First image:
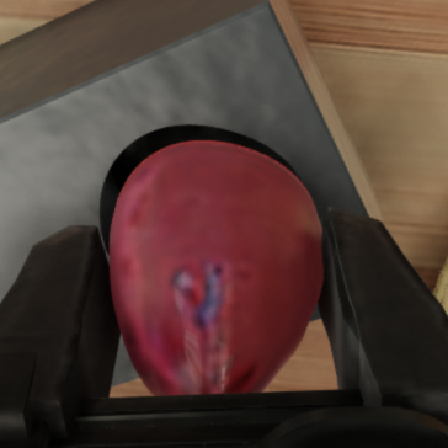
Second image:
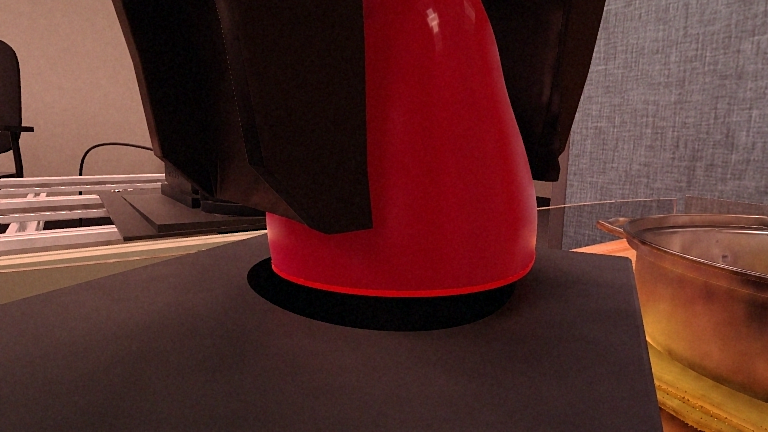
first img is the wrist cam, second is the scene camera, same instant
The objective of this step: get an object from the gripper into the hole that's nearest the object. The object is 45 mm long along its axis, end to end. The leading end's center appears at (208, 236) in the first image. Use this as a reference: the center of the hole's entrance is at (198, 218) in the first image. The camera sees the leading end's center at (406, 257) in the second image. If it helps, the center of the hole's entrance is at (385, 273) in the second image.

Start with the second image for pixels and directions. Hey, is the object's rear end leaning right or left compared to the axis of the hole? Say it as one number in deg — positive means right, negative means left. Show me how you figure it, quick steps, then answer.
Leading end at (406, 257)
30 mm back along its center line: (398, 55)
If it were straight, that would be at (410, 52)
The difference has a component of 11.9 px left
At about 6.93 px/mm, that's 11.9 / 6.93 = 1.7 mm
Its rear end leans asin(1.7 / 30) = 3° that way, so its leading end points right
Final answer: -3
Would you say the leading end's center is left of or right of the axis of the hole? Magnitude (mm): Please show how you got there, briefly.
Leading end at (406, 257), hole at (385, 273)
Gap along the axis ≈ 2.7 mm
Pushed straight in, it lands at (405, 274)
Its miss has a component of 19.8 px right
Scale that way ≈ 6.47 px/mm
Offset = 19.8 / 6.47 = 3.1 mm
Final answer: right, 3.1 mm
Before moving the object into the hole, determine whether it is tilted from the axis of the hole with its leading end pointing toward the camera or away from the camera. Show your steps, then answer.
Leading end at (406, 257)
30 mm back along its center line: (398, 55)
If it were straight, that would be at (410, 52)
The difference has a component of 1.8 px away from the camera
At about 1.23 px/mm, that's 1.8 / 1.23 = 1.5 mm
Its rear end leans asin(1.5 / 30) = 3° that way, so its leading end points toward the camera
Final answer: toward
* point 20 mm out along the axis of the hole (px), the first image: (199, 282)
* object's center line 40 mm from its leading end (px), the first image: (210, 367)
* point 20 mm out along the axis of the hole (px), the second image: (387, 142)
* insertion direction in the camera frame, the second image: [-0.01, 0.99, 0.16]
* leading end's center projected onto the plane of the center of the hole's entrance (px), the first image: (208, 228)
